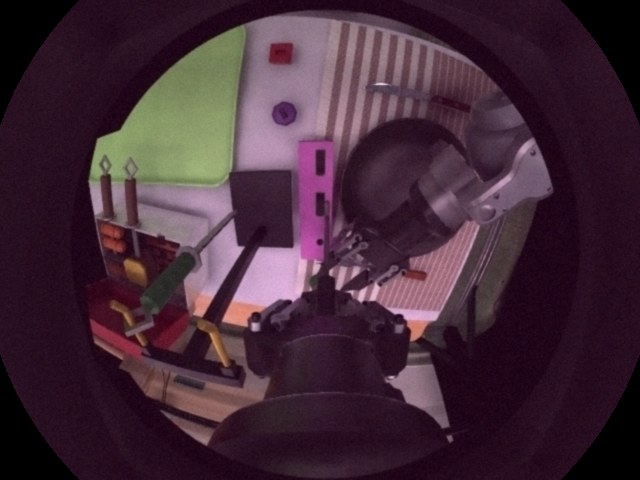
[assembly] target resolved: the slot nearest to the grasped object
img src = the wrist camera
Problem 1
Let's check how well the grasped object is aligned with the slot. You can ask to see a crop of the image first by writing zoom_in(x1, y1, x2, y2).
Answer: zoom_in(270, 150, 400, 280)
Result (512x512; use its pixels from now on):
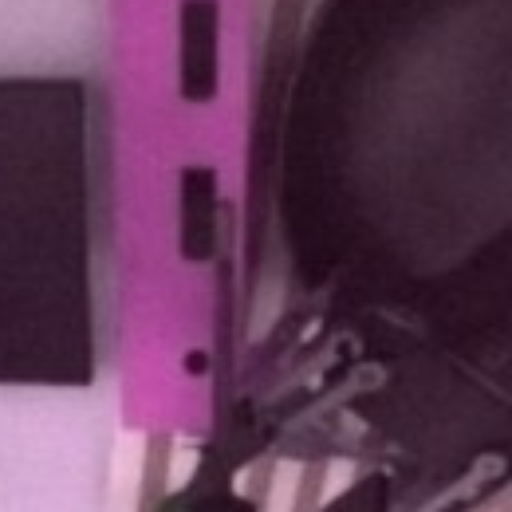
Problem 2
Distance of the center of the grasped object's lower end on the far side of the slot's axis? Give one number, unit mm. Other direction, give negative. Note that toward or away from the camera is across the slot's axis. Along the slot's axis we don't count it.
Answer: -2.2
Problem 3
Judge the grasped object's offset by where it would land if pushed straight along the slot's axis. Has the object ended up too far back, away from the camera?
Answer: No
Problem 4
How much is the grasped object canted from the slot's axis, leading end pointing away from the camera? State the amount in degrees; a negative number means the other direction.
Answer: -27
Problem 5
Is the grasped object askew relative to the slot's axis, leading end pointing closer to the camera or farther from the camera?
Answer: Closer
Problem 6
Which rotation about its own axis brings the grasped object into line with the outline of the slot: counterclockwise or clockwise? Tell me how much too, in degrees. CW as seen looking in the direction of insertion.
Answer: 0 deg
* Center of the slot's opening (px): [197, 215]
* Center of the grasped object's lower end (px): [225, 229]
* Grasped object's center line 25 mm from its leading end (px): [224, 290]
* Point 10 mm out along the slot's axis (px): [197, 224]
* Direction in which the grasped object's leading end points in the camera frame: [0.03, -0.80, 0.60]
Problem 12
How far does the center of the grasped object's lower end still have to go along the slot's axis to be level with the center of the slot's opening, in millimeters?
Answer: Hard to tell from this far: about 0 to 25 mm. A closer look would help.
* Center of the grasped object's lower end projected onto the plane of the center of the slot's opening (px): [224, 209]
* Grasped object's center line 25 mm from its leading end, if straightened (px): [225, 257]
